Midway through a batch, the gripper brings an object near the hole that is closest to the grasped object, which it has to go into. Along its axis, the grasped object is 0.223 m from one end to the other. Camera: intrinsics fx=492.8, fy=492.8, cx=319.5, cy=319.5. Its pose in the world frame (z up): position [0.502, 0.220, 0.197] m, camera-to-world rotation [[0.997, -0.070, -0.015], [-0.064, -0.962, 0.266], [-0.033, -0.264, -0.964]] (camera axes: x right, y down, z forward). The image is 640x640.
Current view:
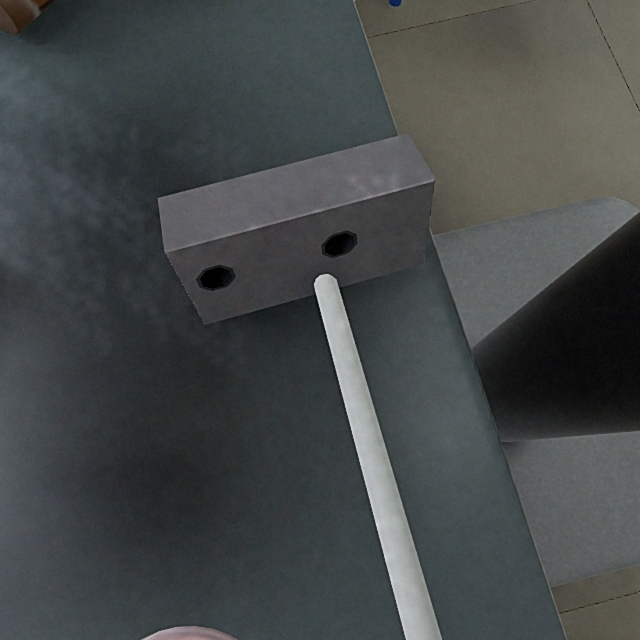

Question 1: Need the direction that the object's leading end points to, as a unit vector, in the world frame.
[-0.22, 0.92, -0.32]
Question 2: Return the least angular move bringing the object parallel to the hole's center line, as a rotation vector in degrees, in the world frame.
[1, 0, 0]
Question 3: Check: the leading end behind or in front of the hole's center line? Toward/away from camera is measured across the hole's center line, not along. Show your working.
Leading end at (322, 277), hole at (339, 244)
Gap along the axis ≈ 12.2 mm
Pushed straight in, it lands at (311, 244)
Its miss has a component of 10.2 px toward the viewer
Scale that way ≈ 2.35 px/mm
Offset = 10.2 / 2.35 = 4.3 mm
Answer: in front
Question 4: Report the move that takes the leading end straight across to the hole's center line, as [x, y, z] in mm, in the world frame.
[7.9, 0.8, -3.2]
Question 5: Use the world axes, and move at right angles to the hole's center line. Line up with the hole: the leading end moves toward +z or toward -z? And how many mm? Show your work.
Move to the right ≈ 7.4 mm, along [0.96, 0.26, 0.12]
Move away from the viewer ≈ 4.3 mm, along [0.19, -0.27, -0.94]
z: 7.4 × 0.12 + 4.3 × -0.94 = -3.2 mm
Answer: -z, 3.2 mm
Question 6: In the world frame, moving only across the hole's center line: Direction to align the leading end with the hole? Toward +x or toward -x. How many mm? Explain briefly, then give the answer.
Move to the right ≈ 7.4 mm, along [0.96, 0.26, 0.12]
Move away from the viewer ≈ 4.3 mm, along [0.19, -0.27, -0.94]
x: 7.4 × 0.96 + 4.3 × 0.19 = 7.9 mm
Answer: +x, 7.9 mm
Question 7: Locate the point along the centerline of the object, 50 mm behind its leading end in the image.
(388, 455)
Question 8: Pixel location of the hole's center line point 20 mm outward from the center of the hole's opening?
(361, 299)
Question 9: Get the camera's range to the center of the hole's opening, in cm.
14.2 cm
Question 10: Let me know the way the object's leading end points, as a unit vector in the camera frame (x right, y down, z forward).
[-0.27, -0.79, 0.55]
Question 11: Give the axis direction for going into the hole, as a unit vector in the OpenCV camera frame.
[-0.26, -0.80, 0.54]
